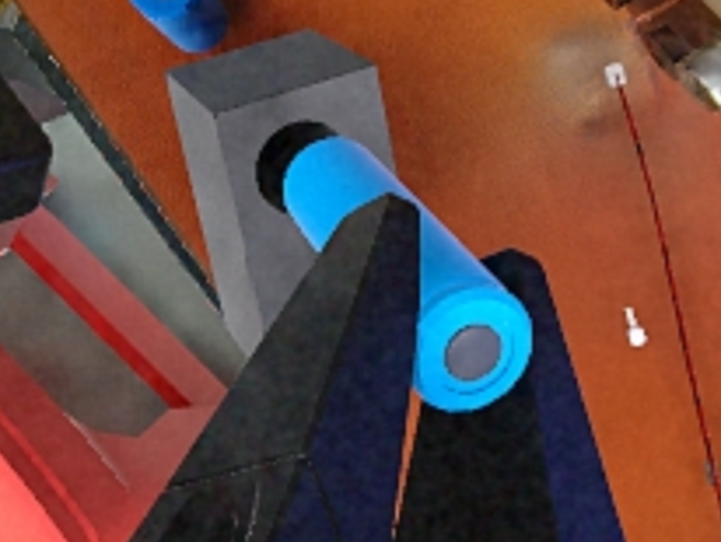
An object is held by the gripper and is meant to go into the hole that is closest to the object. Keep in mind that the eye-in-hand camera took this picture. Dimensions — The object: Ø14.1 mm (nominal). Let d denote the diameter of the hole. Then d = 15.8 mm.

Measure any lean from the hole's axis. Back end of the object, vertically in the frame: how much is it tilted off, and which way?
3°, down
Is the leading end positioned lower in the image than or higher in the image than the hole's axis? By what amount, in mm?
Higher, 4.9 mm
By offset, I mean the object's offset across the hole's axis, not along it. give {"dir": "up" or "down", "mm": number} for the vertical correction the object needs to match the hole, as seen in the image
{"dir": "down", "mm": 4.9}
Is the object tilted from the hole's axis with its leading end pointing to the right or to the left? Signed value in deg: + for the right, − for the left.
3
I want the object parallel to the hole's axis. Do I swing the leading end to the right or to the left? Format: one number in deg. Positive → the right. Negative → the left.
-3
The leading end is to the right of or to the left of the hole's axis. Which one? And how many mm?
Left, 3.9 mm
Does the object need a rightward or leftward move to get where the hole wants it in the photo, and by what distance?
Rightward, 3.9 mm
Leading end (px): (329, 182)
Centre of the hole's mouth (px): (302, 167)
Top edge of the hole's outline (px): (302, 120)
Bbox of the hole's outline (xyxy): [255, 120, 347, 214]
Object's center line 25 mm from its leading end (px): (390, 255)
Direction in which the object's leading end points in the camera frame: [-0.31, -0.24, 0.92]
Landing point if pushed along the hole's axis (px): (279, 141)
